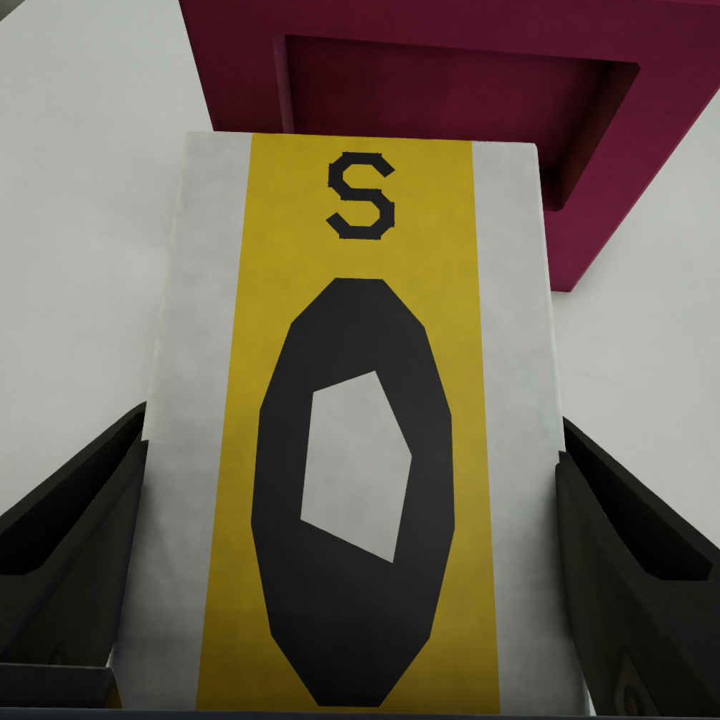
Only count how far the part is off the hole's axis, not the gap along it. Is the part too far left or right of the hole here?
left

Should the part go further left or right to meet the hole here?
right

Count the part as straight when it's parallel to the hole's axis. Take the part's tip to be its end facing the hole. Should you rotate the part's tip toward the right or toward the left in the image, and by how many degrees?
Toward the right, 3°

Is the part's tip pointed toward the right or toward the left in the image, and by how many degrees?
Toward the left, 3°

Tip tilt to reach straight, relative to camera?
3° away from the camera.

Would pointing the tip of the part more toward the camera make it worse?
Yes

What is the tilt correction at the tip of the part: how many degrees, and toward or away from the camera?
3° away from the camera

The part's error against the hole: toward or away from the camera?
Away

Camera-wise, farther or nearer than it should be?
Farther

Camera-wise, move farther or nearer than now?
Nearer
